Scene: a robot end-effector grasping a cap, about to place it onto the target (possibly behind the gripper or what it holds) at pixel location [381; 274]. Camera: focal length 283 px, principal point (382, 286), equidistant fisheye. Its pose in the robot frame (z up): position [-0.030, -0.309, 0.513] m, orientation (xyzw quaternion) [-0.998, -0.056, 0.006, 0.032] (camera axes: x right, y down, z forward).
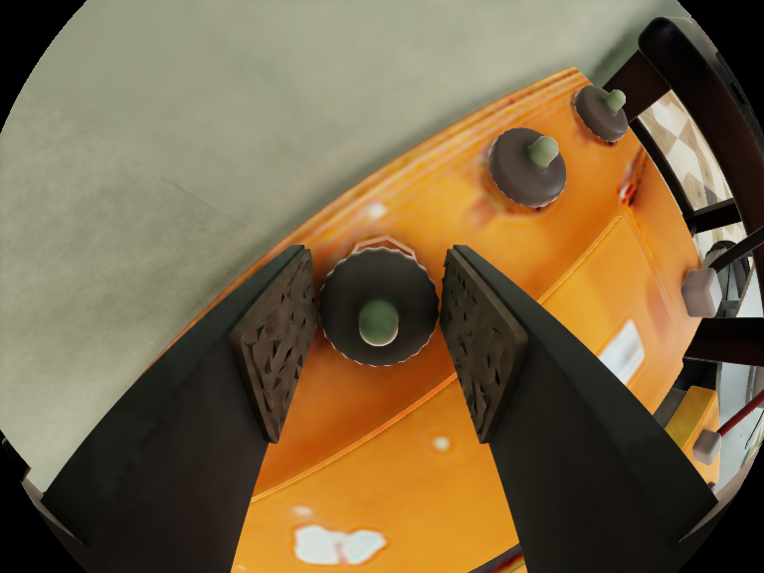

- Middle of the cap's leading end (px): (378, 303)
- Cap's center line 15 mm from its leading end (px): (378, 319)
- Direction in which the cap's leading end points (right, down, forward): [-0.01, -0.20, 0.98]
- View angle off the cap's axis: 15°
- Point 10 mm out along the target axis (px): (380, 271)
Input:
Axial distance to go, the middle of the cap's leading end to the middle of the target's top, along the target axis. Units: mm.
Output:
Unclear from nearly end-on: roughly 0 to 10 mm. A look from the side would help.
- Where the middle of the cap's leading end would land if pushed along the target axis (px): (379, 304)
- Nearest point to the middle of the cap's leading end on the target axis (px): (381, 272)
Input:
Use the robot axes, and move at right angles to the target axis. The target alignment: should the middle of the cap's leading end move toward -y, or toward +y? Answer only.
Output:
+y
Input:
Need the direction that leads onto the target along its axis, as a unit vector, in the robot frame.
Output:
[0.00, 0.00, -1.00]
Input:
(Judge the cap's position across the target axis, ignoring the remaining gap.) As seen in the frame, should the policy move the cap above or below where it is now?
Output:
Above
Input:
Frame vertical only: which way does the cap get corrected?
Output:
Toward the top
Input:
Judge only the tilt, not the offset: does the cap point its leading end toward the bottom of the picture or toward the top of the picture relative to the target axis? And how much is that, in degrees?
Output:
Up, 16°
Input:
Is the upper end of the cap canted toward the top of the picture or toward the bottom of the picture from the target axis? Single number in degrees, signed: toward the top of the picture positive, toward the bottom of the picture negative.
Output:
-16
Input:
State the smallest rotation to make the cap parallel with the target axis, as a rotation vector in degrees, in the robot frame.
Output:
[-15, -3, 0]
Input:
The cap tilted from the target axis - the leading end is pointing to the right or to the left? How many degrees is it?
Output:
Left, 1°
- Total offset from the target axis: 9.9 mm
